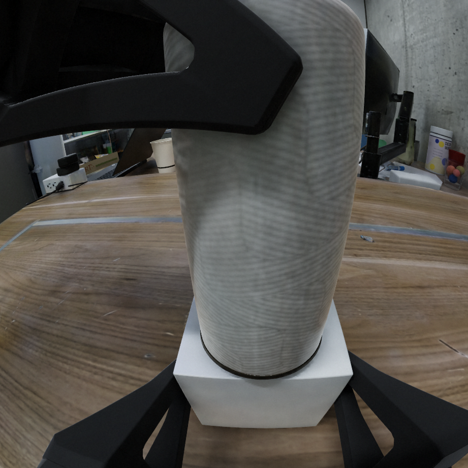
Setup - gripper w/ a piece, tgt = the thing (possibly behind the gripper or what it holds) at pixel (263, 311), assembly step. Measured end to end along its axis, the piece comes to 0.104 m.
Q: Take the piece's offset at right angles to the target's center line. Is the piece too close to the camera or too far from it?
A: Too close
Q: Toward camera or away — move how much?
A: 11.2 mm away from the camera.
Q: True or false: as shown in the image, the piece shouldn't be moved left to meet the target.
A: True
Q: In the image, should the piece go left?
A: No
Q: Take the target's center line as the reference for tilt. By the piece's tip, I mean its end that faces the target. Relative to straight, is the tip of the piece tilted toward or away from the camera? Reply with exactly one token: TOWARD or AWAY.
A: TOWARD
